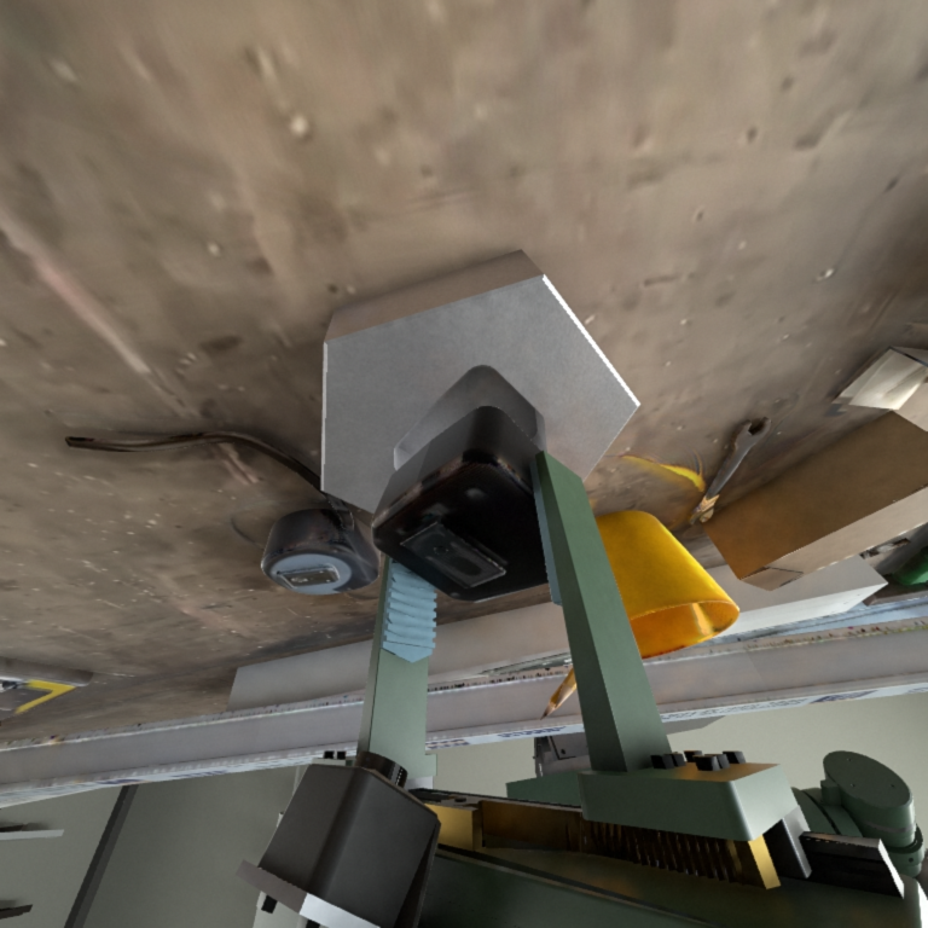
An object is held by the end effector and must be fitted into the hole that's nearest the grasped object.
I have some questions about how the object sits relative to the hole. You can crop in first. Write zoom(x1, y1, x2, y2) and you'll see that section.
zoom(310, 240, 690, 620)
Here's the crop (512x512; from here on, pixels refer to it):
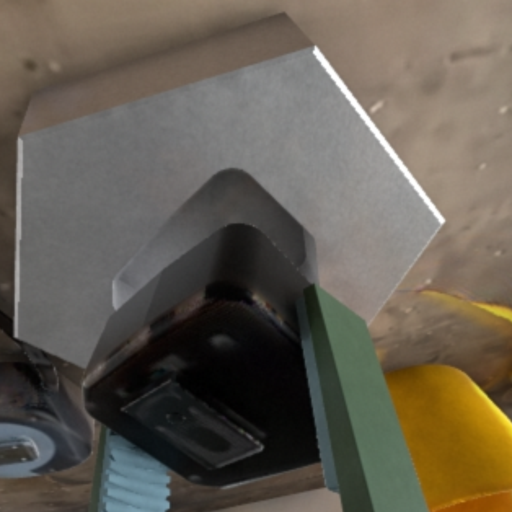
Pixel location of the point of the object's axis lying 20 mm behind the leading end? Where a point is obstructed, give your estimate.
[220, 392]
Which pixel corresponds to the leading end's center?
[228, 343]
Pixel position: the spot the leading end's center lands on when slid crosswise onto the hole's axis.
[236, 352]
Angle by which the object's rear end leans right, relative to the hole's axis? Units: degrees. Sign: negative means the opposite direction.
-16
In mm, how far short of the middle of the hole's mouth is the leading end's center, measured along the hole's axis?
34.9 mm
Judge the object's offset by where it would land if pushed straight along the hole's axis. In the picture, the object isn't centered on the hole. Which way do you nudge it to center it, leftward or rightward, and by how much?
Rightward, 2.0 mm
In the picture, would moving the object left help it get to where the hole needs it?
No
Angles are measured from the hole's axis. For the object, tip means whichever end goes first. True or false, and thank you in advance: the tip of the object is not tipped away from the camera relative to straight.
False
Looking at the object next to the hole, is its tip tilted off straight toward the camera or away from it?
Its tip is tilted off away from the camera.
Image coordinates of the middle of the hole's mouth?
[221, 282]
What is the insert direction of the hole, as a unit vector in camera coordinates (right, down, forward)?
[-0.12, -0.69, 0.71]
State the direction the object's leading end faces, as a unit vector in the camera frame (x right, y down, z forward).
[0.16, -0.67, 0.73]
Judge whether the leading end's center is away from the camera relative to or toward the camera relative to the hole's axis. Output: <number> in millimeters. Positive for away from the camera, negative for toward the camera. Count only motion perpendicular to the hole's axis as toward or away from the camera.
-5.6
